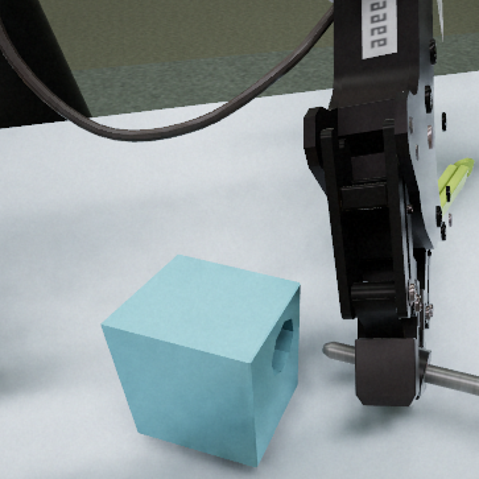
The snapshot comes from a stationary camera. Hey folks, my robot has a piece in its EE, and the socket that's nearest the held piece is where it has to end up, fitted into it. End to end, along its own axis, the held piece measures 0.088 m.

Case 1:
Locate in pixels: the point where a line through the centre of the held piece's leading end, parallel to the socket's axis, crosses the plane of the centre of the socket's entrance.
(294, 340)
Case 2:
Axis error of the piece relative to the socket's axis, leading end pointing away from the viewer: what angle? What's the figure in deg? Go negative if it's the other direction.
7.9
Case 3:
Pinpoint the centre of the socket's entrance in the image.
(283, 347)
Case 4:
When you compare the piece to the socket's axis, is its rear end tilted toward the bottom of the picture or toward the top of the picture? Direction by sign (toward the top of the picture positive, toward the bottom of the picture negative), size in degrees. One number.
0.3
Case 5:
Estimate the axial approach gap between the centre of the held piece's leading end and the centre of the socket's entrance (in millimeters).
10
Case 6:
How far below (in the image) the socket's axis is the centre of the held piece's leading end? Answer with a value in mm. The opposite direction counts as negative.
-3
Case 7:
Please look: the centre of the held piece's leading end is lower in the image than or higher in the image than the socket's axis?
higher
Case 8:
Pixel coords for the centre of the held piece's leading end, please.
(323, 348)
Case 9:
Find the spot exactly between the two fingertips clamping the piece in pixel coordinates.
(394, 406)
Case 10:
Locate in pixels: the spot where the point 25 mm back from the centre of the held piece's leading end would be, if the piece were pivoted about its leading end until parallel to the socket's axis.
(396, 366)
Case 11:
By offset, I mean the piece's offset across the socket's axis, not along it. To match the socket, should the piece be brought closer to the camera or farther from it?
Closer
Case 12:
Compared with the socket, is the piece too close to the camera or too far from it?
Too far
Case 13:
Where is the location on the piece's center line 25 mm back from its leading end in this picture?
(395, 365)
